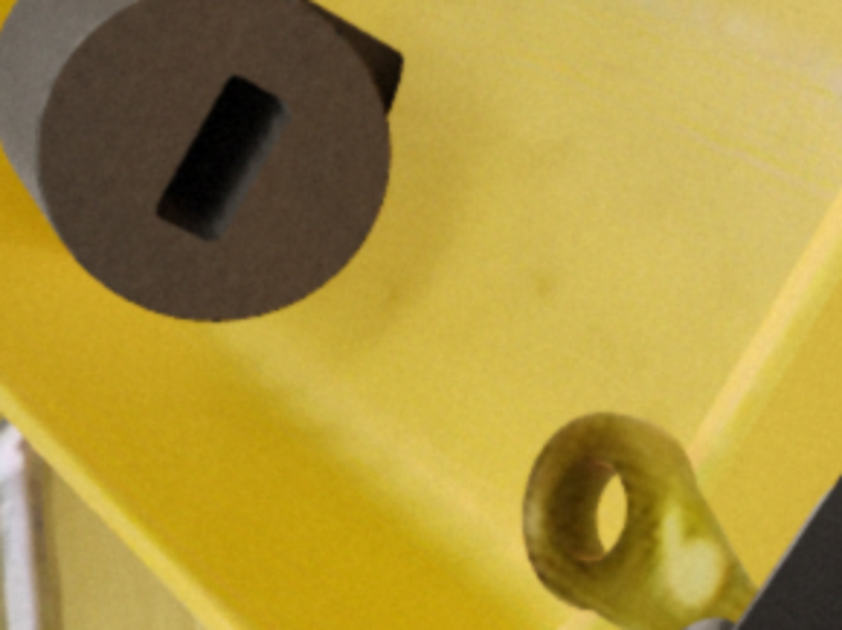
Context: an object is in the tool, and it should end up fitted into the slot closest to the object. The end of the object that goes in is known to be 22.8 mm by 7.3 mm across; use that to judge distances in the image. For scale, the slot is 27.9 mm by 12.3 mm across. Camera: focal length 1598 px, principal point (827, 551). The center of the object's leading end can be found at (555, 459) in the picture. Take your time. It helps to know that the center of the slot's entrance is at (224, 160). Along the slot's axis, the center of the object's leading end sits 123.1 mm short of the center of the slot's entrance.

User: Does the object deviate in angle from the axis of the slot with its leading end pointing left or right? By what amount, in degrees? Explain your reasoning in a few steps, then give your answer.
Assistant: Leading end at (555, 459)
20 mm back along its center line: (653, 555)
If it were straight, that would be at (634, 537)
The difference has a component of 19.5 px right
At about 8.44 px/mm, that's 19.5 / 8.44 = 2.3 mm
Its back end leans asin(2.3 / 20) = 7° that way, so its leading end points left
Final answer: Left, 7°

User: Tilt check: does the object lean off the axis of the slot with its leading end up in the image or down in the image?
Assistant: Up

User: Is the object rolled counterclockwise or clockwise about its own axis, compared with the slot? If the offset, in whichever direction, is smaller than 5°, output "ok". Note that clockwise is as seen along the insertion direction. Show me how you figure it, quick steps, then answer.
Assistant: Across its leading end, its midline runs from (534, 498) to (576, 419)
Matched to the slot, that would run from (529, 497) to (581, 420)
So it's rolled about 9° counterclockwise
Final answer: Counterclockwise

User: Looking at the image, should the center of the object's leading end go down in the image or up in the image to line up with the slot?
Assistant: Down

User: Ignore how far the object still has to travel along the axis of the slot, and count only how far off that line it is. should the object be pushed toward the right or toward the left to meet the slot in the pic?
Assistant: toward the left
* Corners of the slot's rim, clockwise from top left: (232, 71), (296, 108), (217, 246), (151, 214)
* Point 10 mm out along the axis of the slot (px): (242, 179)
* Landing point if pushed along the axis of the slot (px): (240, 148)
